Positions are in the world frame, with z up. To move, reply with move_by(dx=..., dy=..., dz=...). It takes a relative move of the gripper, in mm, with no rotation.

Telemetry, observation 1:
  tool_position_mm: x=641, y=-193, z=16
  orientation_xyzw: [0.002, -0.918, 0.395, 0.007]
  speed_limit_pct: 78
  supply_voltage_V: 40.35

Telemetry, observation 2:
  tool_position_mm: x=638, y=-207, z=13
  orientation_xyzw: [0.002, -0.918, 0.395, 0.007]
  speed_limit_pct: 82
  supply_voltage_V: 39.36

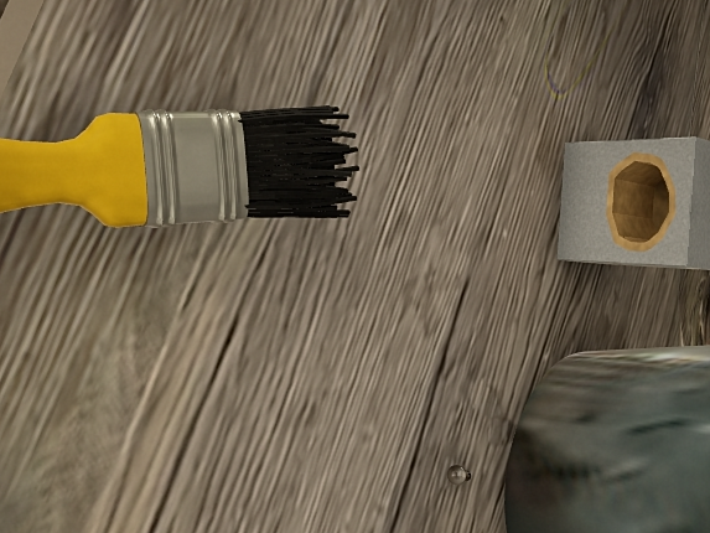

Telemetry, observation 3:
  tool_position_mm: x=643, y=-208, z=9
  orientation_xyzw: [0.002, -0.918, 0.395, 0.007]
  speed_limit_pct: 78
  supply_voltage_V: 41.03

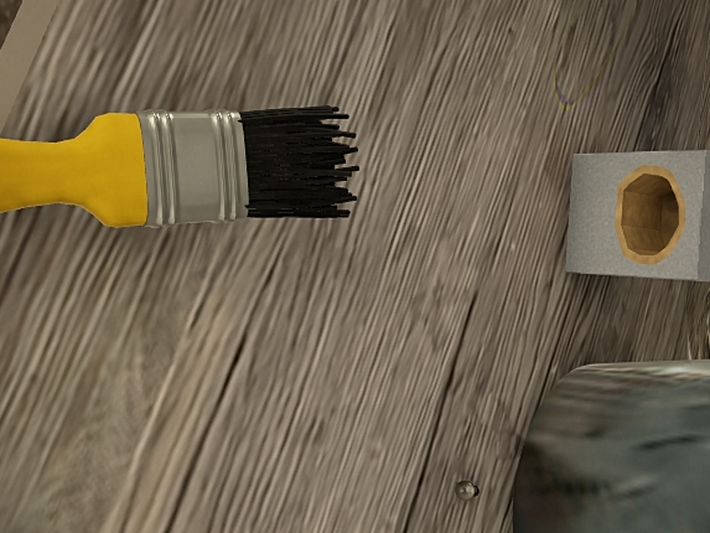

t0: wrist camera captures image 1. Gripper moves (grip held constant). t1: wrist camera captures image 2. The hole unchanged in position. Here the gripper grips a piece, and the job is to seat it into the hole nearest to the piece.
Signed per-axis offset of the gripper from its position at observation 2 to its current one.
x=5, y=-1, z=-4
